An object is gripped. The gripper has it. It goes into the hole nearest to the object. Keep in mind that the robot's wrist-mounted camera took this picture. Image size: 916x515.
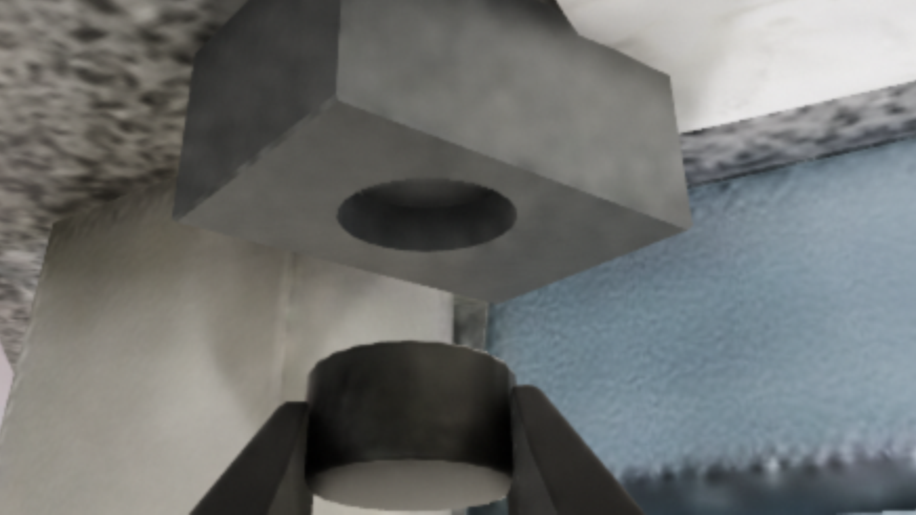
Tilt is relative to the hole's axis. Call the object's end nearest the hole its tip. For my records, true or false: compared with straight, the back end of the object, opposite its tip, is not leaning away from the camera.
True
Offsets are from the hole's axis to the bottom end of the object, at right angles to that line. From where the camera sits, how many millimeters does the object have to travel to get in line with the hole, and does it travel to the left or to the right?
2.0 mm, to the right
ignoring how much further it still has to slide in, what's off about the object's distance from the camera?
it's too close
